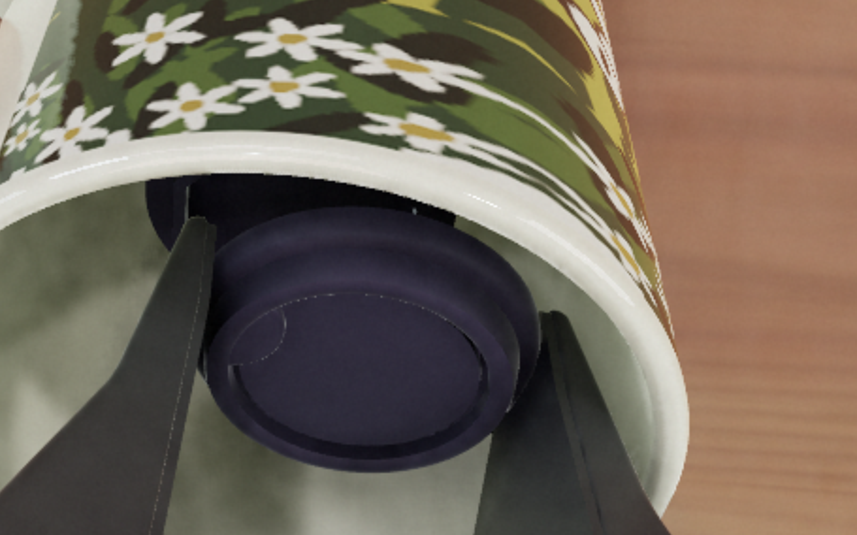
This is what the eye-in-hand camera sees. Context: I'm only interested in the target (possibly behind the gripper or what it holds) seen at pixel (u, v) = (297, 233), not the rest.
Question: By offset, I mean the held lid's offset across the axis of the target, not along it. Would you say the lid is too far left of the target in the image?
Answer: No
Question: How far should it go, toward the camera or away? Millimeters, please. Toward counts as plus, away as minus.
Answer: -5 mm
